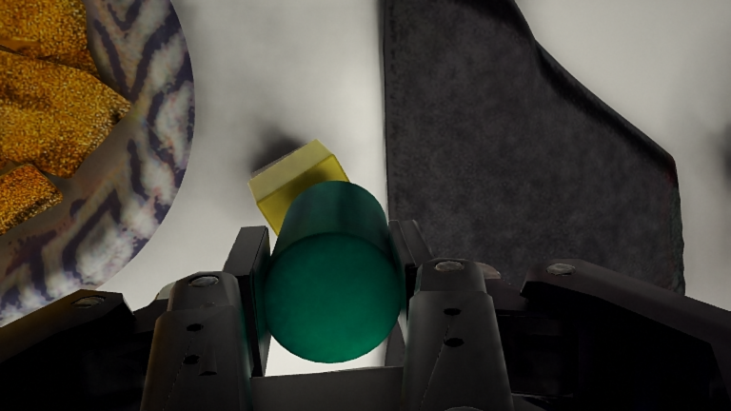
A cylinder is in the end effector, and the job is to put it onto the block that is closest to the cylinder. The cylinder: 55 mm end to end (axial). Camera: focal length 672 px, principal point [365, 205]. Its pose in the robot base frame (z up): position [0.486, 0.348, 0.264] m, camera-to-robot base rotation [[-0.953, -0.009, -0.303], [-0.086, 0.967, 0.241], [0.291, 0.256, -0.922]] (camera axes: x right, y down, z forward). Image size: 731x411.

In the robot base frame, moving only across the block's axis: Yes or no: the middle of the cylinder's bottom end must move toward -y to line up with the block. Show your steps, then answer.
Move to the right ≈ -0.1 mm, along [-1.00, -0.09, 0.00]
Move toward the bottom of the picture ≈ 1.7 mm, along [-0.09, 1.00, 0.00]
y: -0.1 × -0.09 + 1.7 × 1.0 = 1.7 mm
Answer: No
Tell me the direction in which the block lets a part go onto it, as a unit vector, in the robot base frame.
[0.00, 0.00, -1.00]
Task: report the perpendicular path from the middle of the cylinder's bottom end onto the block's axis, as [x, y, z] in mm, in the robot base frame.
[-0.1, 1.7, 0.0]
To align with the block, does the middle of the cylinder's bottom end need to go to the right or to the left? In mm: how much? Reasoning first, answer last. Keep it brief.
Leading end at [335, 230], block at [317, 214]
Gap along the axis ≈ 22.9 mm
Pushed straight on, it lands at [317, 209]
Its miss has a component of 0.2 px to the right
Scale that way ≈ 3.01 px/mm
Offset = 0.2 / 3.01 = 0.1 mm
Answer: Left, 0.1 mm
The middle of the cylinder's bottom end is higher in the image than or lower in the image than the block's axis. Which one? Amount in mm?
Higher, 1.7 mm
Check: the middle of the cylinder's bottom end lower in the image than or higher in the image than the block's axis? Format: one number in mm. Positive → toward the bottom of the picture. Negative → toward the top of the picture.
-1.7
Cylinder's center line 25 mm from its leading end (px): [335, 258]
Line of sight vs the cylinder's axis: 17 deg
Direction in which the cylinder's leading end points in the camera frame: [-0.04, -0.25, 0.97]
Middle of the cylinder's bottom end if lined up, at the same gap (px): [335, 235]
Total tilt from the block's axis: 14 deg
